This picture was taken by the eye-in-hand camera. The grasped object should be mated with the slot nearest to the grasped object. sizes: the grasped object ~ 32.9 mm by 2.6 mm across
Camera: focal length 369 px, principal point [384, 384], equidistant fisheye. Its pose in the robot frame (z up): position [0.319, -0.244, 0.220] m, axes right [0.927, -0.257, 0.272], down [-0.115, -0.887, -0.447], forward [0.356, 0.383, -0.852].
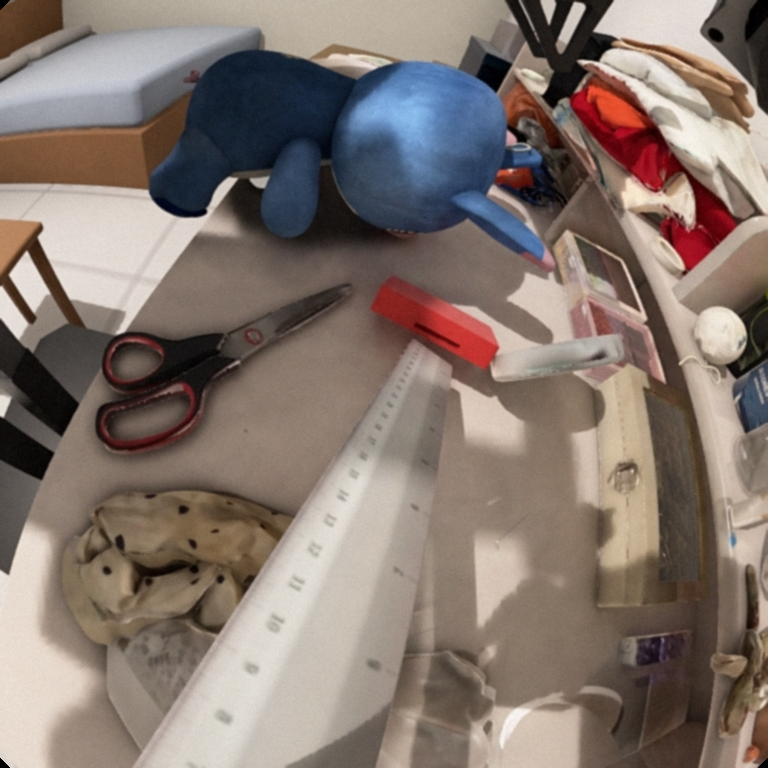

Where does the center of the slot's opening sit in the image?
[437, 335]

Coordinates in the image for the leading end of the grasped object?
[431, 353]

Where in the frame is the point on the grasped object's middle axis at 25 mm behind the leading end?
[428, 363]

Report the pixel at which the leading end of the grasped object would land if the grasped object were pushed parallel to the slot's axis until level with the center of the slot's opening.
[431, 352]

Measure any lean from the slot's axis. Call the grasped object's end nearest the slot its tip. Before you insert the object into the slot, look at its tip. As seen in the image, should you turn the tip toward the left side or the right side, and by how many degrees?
The left side, 3 degrees

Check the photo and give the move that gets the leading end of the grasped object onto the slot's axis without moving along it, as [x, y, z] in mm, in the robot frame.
[2.0, 6.7, 10.1]

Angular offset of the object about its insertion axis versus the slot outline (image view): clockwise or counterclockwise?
clockwise

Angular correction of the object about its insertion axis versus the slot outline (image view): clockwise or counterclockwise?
counterclockwise

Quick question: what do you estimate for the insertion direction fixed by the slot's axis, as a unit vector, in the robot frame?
[0.51, 0.66, -0.54]

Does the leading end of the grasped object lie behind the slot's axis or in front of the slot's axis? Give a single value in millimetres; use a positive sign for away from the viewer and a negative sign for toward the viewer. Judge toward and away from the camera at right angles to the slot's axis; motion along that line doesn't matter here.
12

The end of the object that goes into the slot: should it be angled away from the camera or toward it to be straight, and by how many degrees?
Toward the camera, 4°

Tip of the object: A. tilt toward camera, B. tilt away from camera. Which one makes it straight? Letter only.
A
